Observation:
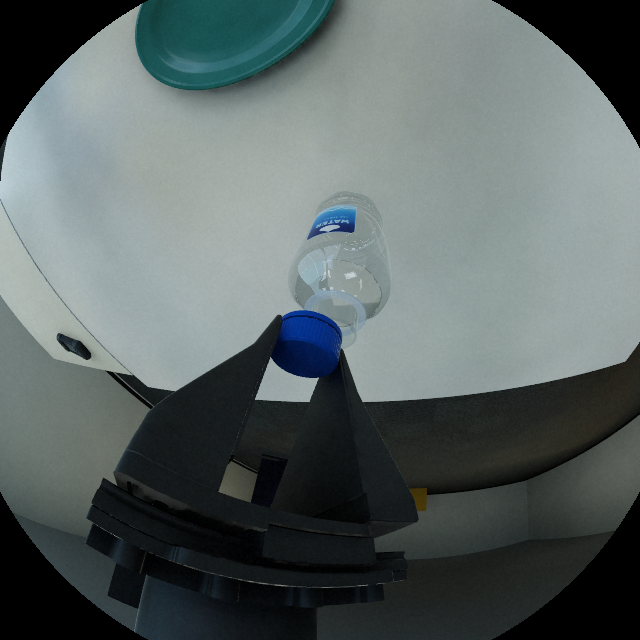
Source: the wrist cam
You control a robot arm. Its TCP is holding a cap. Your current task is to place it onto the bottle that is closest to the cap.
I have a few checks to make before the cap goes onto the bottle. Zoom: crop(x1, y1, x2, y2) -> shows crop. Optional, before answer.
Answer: crop(240, 230, 410, 400)
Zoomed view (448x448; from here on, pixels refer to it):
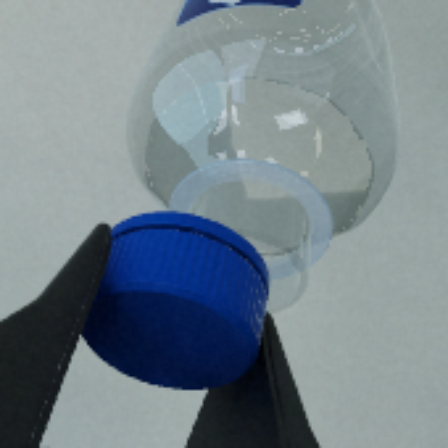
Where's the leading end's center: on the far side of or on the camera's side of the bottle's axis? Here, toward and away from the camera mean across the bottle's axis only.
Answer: Camera's side
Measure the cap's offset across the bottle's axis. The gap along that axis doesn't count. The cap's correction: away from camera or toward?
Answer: Away from the camera.
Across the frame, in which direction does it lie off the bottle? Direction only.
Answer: left
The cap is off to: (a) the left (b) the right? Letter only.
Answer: a
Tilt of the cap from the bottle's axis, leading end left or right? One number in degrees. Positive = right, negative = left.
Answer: +0.8
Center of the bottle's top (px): (241, 275)
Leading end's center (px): (183, 273)
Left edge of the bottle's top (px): (175, 262)
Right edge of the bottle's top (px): (306, 288)
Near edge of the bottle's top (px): (253, 230)
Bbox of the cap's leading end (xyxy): [99, 210, 269, 325]
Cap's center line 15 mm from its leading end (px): (164, 344)
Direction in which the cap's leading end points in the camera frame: [0.17, -0.72, 0.67]
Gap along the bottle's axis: 0.4 cm
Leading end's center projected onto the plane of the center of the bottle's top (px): (187, 256)
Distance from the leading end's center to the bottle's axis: 1.0 cm
